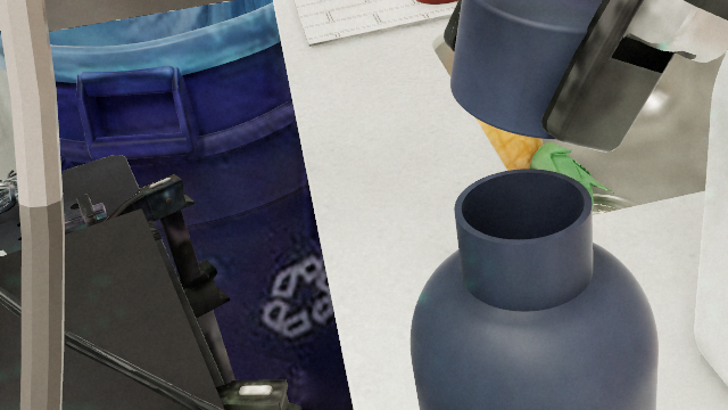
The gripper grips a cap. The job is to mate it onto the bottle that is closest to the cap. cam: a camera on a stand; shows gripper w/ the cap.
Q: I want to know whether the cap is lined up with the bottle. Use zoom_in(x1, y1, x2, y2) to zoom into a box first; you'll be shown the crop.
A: zoom_in(368, 0, 728, 360)
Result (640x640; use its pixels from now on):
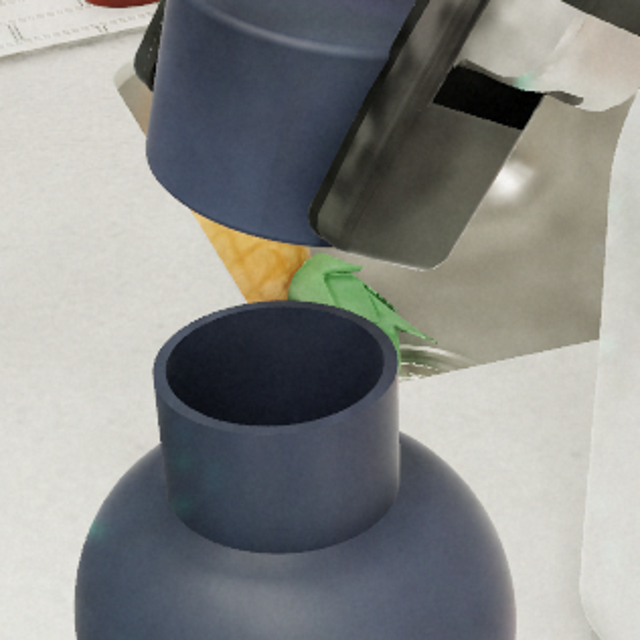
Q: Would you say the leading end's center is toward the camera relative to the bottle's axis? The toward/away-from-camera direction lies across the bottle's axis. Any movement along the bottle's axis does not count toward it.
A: No
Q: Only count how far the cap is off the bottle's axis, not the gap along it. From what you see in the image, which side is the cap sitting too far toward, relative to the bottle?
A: The right
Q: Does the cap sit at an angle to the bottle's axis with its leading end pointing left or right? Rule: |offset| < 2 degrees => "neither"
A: Left
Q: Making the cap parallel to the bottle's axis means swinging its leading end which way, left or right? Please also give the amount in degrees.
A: Right, 13 degrees
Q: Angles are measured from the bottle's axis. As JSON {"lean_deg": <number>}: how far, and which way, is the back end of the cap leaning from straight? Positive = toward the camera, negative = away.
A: {"lean_deg": 2}
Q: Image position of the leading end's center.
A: [294, 171]
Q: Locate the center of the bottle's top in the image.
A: [273, 363]
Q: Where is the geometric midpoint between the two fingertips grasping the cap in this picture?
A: [265, 177]
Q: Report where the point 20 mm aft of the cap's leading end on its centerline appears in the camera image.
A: [322, 38]
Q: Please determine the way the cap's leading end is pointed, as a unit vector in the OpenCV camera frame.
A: [-0.07, 0.80, 0.59]
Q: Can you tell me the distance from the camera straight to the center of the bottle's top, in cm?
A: 23.3 cm
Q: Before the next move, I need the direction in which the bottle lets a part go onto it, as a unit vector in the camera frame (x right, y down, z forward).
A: [0.15, 0.83, 0.53]
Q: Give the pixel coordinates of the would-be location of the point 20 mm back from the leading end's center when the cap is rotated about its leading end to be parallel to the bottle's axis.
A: [287, 36]
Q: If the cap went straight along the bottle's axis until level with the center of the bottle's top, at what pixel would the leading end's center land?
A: [303, 353]
